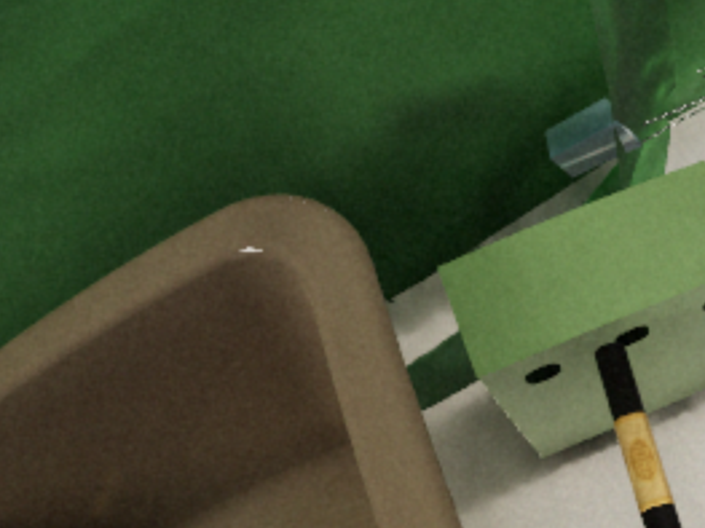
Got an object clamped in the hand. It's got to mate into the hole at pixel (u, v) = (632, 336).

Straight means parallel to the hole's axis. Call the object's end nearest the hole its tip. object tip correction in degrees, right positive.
-5.9
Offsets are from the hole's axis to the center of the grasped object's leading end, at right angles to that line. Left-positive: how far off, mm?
5.6 mm
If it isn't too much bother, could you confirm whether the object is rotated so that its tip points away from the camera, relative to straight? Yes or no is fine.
Yes
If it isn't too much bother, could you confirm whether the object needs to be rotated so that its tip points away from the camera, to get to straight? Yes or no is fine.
No
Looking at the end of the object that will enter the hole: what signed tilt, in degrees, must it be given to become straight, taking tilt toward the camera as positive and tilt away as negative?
8.3°
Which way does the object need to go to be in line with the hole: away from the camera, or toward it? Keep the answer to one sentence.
It needs to go away from the camera.
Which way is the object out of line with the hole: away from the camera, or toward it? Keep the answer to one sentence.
It is out of line toward the camera.
